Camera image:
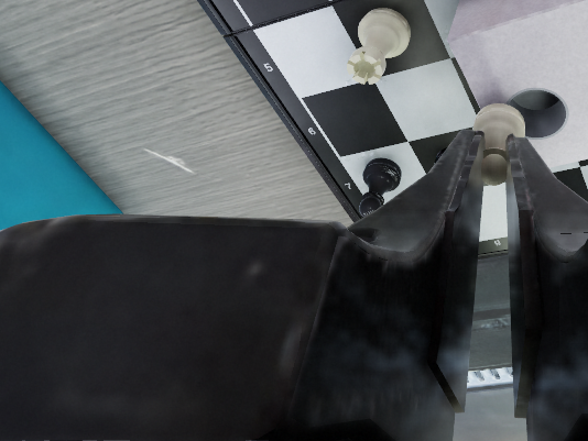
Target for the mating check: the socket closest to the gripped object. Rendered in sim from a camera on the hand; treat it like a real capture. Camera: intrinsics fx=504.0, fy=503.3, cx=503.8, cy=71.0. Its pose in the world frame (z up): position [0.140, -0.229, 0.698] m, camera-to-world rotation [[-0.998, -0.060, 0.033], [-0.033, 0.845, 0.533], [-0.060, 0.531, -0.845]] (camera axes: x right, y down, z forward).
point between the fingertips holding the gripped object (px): [495, 129]
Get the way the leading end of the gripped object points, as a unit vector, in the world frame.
[-0.01, -0.02, -1.00]
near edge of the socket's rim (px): [538, 89]
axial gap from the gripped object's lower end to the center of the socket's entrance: 3 mm
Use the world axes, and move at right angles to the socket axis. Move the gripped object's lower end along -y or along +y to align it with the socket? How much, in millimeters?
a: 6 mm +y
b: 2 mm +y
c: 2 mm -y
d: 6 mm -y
c
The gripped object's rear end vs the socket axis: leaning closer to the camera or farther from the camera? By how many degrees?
1° farther
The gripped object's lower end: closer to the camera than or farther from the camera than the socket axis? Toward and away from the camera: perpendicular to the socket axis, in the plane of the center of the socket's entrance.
farther
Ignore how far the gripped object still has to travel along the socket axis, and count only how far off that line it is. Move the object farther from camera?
No
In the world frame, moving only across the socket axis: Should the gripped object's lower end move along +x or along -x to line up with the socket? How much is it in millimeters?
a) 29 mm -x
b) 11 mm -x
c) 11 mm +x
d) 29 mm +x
b
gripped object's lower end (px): [500, 122]
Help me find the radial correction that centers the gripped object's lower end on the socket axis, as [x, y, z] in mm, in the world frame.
[-11.0, -1.7, 0.0]
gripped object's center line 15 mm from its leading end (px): [495, 155]
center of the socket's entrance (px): [536, 114]
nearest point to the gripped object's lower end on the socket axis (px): [535, 120]
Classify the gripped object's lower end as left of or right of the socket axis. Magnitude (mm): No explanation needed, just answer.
11 mm left
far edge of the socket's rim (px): [534, 137]
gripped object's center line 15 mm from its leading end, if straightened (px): [496, 155]
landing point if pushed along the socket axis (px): [500, 116]
